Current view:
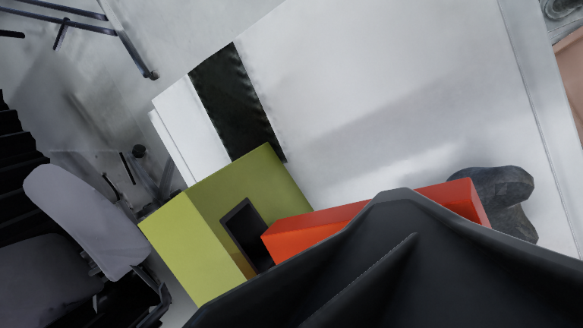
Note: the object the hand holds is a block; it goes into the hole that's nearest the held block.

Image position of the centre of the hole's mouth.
[254, 237]
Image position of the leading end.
[281, 249]
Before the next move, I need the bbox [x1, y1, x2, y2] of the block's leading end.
[259, 219, 300, 282]
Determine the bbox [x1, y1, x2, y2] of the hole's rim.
[224, 202, 281, 276]
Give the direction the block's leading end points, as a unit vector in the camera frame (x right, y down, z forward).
[-0.73, 0.29, 0.62]
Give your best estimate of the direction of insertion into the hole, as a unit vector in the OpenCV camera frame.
[-0.73, 0.43, 0.54]
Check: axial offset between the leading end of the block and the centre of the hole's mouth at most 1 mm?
No
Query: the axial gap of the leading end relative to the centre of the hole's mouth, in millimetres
9
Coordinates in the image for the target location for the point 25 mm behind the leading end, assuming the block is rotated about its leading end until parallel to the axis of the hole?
[318, 236]
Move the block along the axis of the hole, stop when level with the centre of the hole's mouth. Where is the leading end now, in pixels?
[269, 253]
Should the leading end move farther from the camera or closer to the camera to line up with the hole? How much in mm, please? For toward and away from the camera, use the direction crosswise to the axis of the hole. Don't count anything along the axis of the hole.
7 mm closer
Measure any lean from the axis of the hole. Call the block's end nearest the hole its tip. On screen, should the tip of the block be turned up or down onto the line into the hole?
down
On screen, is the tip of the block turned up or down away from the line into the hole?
up
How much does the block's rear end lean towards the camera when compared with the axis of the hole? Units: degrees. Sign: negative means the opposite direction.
4
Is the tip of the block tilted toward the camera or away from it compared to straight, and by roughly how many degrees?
Away from the camera, 4°
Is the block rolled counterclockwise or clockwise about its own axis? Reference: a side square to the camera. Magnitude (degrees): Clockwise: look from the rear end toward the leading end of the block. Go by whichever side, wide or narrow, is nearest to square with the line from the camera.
33 deg counterclockwise
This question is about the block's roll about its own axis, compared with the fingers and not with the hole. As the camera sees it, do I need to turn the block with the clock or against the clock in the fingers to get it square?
against
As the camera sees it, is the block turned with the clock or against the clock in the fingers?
with
